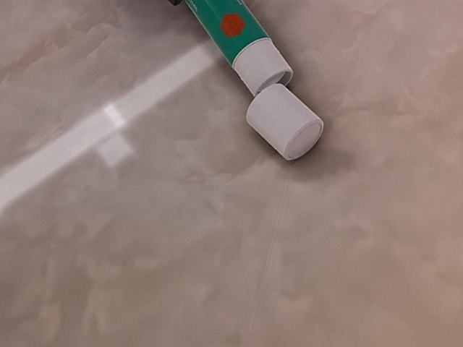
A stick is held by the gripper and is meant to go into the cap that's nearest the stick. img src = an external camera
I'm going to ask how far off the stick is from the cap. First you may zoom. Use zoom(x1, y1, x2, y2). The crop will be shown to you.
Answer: zoom(150, 0, 360, 210)
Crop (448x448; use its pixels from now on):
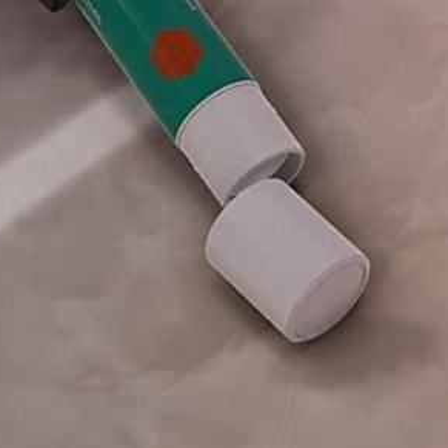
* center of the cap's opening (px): (247, 223)
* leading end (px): (265, 182)
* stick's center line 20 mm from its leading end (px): (207, 102)
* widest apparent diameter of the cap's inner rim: 104 px
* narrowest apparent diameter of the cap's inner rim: 50 px
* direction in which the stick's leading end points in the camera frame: [0.53, 0.80, -0.28]
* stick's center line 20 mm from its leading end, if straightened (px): (198, 121)
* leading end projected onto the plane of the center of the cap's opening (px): (285, 200)

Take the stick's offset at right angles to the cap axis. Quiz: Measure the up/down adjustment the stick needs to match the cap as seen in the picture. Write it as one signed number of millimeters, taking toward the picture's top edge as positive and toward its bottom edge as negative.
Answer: -7.6 mm

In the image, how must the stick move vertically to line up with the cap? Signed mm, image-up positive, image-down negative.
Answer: -7.6 mm

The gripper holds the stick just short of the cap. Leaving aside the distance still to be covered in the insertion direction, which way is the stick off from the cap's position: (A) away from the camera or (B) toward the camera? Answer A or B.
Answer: A

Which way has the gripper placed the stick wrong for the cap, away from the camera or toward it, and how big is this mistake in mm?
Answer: Away from the camera, 4.9 mm.

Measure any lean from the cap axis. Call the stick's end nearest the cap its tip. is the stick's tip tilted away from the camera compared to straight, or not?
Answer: yes

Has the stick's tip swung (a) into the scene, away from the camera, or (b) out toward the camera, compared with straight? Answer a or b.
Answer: a

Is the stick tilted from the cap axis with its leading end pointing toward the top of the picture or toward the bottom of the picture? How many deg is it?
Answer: down, 11°
